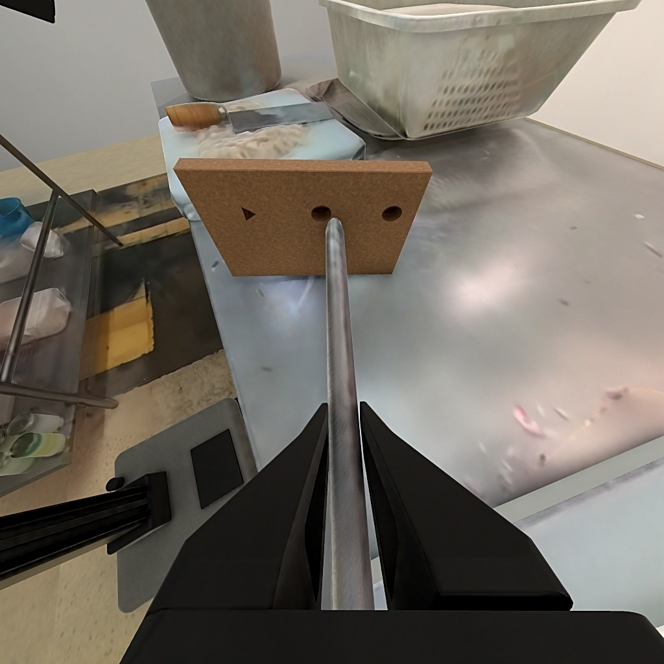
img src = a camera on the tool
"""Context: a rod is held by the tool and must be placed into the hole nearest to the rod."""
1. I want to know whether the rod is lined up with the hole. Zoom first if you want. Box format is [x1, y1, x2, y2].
[280, 170, 390, 280]
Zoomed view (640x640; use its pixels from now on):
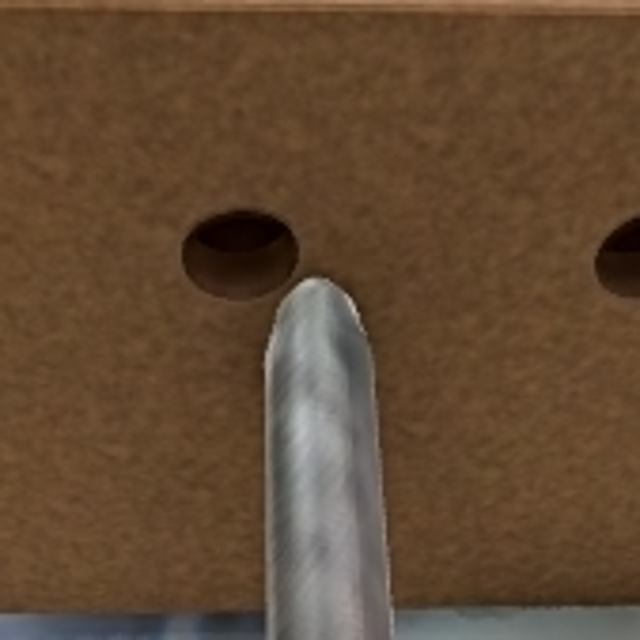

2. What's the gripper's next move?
Swing the rod's rear end 4° to the near side, pivoting on its leading end. Shift the rod 11 mm left and 5 mm to the far side. Then slide it straight in.

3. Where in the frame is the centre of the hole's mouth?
(240, 256)

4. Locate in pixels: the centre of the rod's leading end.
(315, 291)

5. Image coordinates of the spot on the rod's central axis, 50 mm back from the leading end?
(329, 570)

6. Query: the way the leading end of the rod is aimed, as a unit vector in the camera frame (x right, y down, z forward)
[-0.03, -0.91, 0.40]

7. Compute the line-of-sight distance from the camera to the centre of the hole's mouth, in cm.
20.8 cm

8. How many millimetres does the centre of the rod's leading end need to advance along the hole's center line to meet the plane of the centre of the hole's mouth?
17 mm

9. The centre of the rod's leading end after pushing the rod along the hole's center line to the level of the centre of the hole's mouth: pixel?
(308, 219)

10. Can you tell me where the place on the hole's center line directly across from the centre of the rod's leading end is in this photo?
(243, 328)
